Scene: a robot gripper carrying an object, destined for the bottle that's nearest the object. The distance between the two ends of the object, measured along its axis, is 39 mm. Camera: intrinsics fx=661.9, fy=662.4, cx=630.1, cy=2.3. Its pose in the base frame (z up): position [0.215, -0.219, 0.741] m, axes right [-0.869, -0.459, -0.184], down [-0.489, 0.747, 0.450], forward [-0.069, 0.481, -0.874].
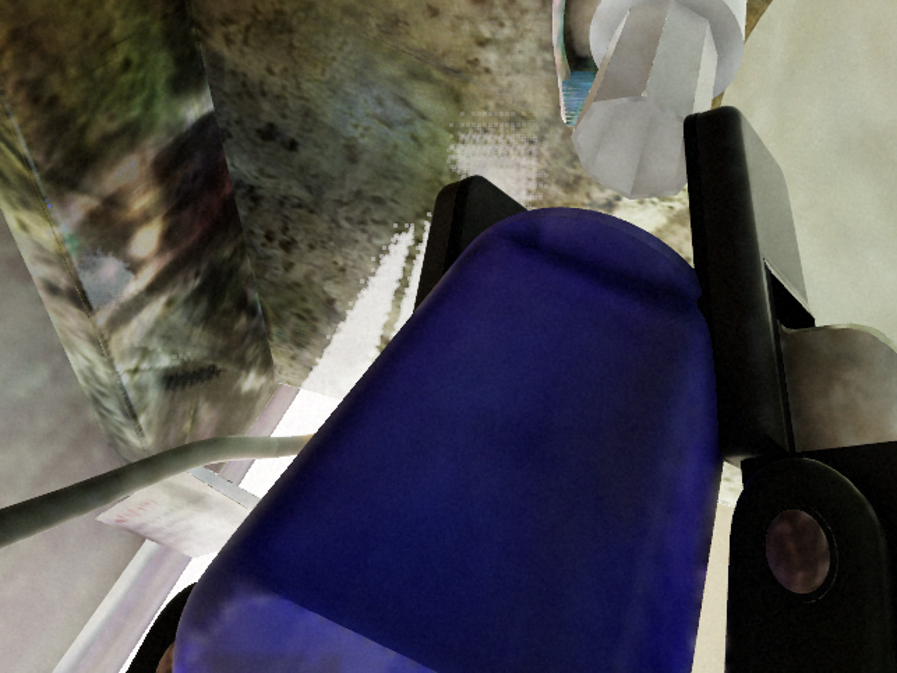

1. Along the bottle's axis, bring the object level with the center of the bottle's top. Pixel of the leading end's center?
(643, 121)
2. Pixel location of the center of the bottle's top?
(635, 150)
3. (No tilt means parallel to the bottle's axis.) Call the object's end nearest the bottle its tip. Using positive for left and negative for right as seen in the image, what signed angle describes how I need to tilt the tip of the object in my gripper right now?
7°
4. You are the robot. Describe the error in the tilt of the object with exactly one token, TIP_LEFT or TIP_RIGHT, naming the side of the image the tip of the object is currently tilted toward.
TIP_RIGHT
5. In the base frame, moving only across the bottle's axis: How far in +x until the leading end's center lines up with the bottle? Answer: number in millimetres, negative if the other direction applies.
-2
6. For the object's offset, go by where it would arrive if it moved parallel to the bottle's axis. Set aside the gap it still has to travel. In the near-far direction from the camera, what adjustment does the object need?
Move it farther from the camera.
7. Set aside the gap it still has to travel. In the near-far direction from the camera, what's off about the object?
It's too near the camera.
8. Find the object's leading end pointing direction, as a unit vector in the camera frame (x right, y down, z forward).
[0.24, -0.21, 0.95]
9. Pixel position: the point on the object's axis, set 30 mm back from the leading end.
(453, 634)
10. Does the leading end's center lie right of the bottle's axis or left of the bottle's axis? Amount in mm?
0 mm
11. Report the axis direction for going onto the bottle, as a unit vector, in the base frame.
[0.00, 0.00, -1.00]
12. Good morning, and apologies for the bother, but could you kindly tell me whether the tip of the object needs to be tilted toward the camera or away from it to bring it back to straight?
Toward
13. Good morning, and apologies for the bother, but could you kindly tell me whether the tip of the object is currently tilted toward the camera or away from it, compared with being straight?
Away
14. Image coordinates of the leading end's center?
(582, 344)
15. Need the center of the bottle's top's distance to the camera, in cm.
11.9 cm
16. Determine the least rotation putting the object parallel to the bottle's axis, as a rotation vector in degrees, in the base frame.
[-11, -10, 0]
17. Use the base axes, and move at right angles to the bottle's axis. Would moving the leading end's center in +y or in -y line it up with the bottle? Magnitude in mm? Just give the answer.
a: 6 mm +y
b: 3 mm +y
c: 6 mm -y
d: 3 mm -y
a
